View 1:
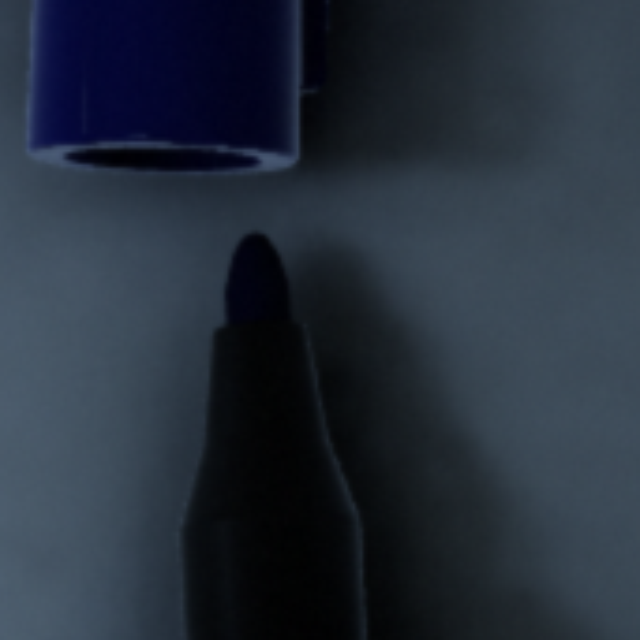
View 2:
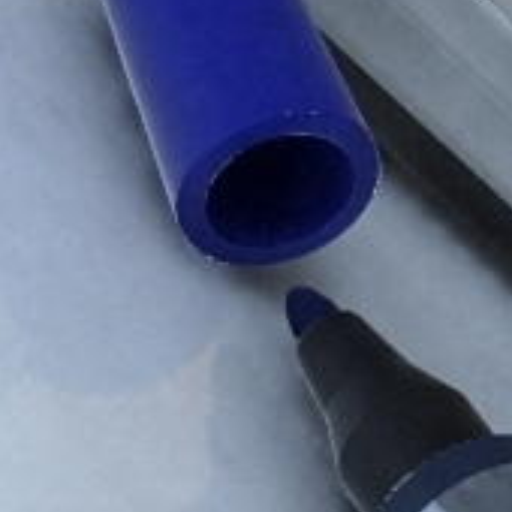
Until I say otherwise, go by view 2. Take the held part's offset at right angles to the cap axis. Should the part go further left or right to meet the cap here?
right
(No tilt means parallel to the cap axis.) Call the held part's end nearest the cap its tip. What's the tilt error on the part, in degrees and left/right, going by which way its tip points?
11° left
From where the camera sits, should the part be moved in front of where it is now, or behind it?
in front
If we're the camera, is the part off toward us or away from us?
away from us
